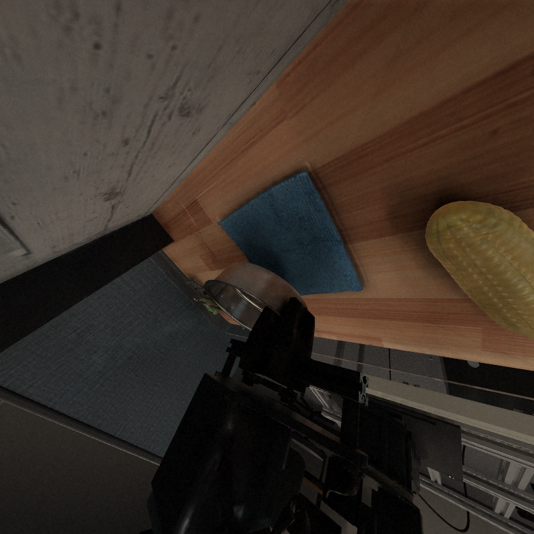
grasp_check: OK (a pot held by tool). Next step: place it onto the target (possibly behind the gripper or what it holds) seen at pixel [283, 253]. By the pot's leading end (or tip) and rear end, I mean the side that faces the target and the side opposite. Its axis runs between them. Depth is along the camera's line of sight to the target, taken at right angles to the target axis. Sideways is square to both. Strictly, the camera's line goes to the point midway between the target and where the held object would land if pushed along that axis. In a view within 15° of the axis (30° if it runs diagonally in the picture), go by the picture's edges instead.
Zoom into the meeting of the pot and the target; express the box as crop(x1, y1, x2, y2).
crop(140, 70, 440, 370)
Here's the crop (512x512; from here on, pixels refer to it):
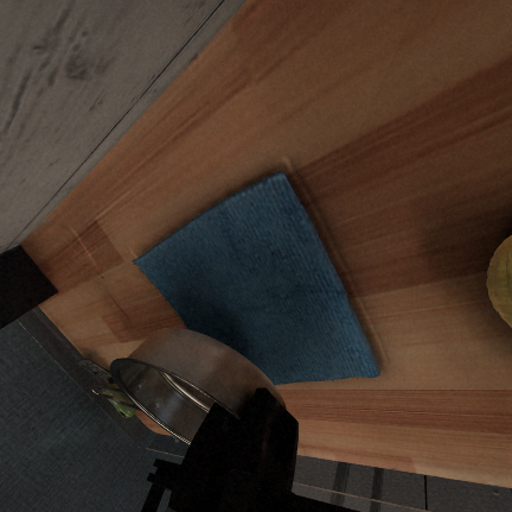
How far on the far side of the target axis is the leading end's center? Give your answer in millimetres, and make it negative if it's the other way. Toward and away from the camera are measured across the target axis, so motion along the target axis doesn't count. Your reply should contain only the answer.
30.9
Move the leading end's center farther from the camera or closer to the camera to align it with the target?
closer
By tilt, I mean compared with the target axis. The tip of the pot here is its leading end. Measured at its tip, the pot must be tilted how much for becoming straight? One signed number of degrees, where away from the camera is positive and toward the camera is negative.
+8°
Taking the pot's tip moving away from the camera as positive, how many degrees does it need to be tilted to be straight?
8°
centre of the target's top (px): (245, 313)
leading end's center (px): (214, 380)
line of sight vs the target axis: 43°
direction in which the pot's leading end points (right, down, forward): [0.49, -0.70, 0.52]
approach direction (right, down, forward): [0.46, -0.62, 0.64]
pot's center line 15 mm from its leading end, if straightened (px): (202, 400)
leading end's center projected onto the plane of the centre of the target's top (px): (235, 349)
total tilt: 8°
